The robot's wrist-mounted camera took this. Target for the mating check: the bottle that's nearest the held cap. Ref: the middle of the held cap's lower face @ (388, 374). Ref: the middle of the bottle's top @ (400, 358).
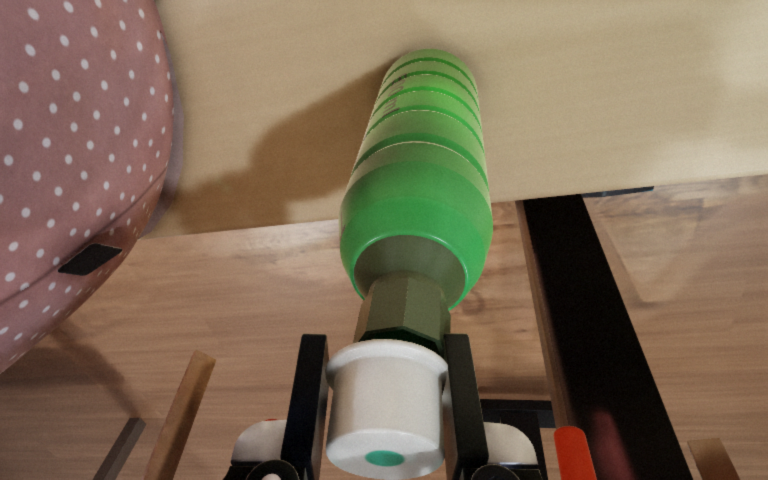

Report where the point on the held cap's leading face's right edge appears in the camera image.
(451, 378)
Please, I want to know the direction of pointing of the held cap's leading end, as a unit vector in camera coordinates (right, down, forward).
[0.05, -0.69, 0.72]
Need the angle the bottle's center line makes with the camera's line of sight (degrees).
53°
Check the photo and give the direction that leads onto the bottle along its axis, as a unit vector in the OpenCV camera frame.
[0.12, -0.62, 0.78]
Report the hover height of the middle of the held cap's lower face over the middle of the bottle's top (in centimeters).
0.56 cm
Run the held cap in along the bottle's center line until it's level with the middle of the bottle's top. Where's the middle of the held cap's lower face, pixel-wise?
(390, 358)
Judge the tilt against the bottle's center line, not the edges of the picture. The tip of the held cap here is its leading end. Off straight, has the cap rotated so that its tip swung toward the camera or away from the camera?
Toward the camera
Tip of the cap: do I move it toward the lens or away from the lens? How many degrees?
Away from the lens, 5°
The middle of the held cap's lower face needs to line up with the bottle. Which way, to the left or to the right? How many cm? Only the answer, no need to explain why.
Right, 0.29 cm
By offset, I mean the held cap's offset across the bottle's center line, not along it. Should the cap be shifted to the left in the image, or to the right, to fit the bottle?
It should be shifted to the right.
